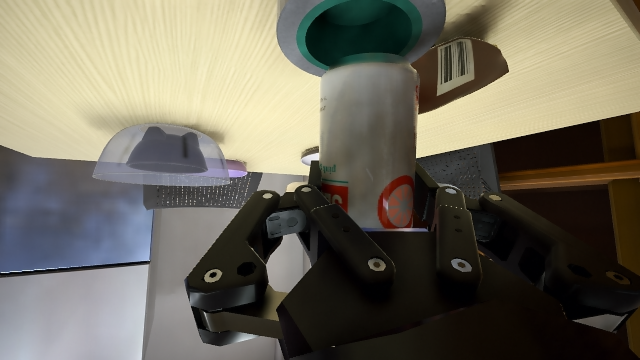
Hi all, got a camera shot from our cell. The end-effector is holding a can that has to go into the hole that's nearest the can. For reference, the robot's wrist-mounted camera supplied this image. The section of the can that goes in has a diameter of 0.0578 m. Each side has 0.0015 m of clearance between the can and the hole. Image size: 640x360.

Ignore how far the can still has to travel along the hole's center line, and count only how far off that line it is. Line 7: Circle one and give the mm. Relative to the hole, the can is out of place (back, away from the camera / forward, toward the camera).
Back, away from the camera, 4.8 mm
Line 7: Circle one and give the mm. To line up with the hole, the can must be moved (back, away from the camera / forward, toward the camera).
Forward, toward the camera, 4.8 mm
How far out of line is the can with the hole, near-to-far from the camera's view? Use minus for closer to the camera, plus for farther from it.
+4.8 mm
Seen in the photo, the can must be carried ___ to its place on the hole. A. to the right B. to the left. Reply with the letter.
B
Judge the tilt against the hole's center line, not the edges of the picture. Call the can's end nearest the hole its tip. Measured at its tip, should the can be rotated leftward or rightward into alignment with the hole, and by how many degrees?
Leftward, 3°
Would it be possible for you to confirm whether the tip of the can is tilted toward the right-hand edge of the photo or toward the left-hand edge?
It is tilted toward the right-hand edge.
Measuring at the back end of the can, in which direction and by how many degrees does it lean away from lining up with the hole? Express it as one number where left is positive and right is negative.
+3°
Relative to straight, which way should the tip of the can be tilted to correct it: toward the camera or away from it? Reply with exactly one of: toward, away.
away
